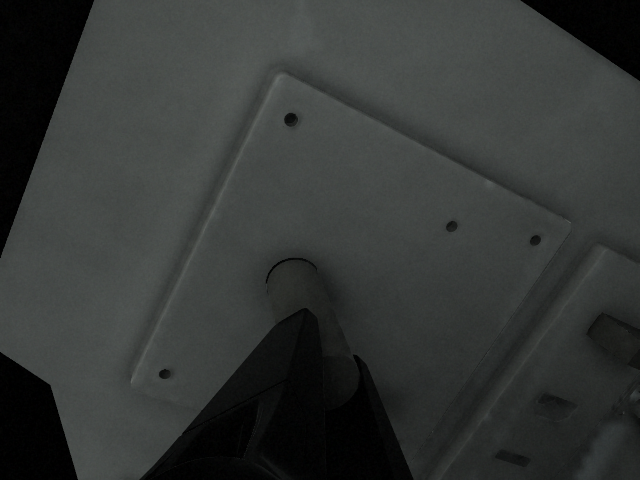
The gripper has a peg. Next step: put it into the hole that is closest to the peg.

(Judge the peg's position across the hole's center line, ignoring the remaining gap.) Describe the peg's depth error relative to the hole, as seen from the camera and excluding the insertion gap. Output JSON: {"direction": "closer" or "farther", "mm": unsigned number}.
{"direction": "closer", "mm": 2.2}
